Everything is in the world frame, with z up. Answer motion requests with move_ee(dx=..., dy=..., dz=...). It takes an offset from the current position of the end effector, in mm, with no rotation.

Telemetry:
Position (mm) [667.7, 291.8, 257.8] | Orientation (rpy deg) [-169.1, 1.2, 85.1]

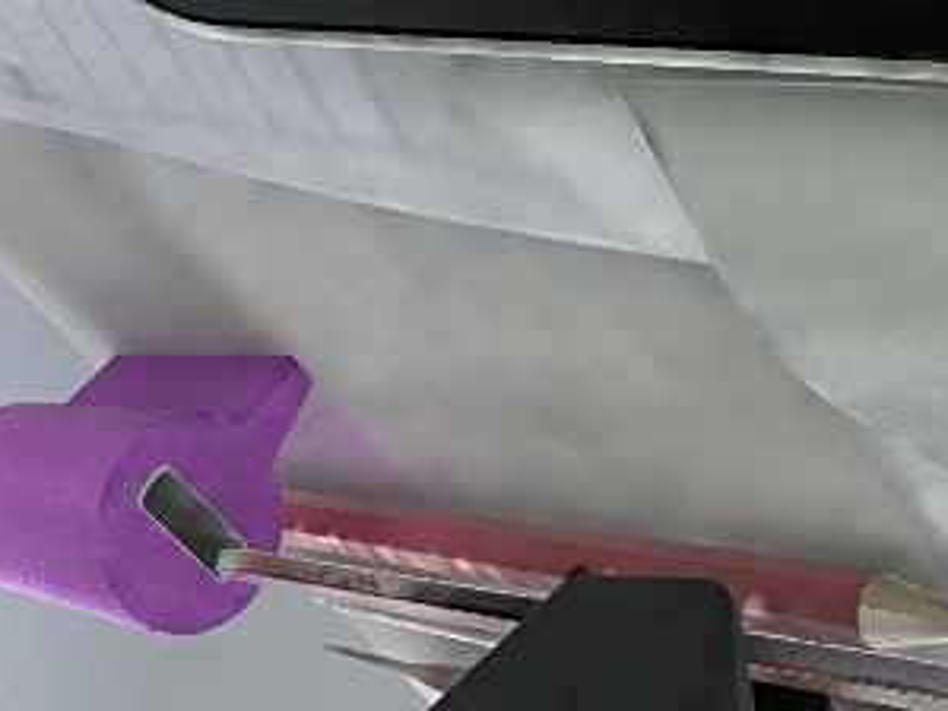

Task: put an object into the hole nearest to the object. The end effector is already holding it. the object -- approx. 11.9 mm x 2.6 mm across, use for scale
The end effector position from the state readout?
[667.7, 291.8, 257.8]
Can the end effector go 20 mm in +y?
move_ee(dx=0.0, dy=20.0, dz=0.0)
